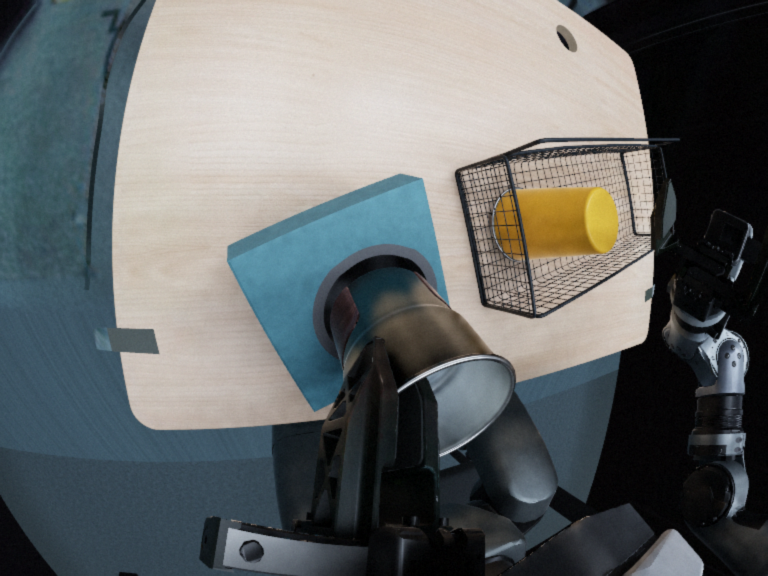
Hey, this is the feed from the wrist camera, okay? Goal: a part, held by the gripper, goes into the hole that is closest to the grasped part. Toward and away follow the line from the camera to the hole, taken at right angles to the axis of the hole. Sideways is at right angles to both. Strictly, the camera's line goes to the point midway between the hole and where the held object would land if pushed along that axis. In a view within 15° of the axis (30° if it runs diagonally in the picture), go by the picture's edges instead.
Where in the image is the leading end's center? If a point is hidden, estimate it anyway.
[382, 312]
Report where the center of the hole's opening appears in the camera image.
[379, 308]
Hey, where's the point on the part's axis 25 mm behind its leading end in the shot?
[396, 337]
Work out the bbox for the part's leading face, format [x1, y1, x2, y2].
[329, 266, 430, 351]
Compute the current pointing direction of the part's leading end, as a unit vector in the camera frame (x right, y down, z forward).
[-0.33, -0.52, 0.79]
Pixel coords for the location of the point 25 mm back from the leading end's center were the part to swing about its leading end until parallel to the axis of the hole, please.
[400, 331]
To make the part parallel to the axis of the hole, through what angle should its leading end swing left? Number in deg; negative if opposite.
9
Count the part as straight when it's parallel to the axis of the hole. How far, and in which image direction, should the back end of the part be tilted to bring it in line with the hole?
9° to the right
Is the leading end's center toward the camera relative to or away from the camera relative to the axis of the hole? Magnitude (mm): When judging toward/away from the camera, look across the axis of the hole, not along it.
toward, 0.6 mm
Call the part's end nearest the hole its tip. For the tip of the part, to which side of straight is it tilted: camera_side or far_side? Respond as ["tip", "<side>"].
["tip", "camera_side"]
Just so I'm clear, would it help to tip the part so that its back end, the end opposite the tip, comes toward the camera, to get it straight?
Yes
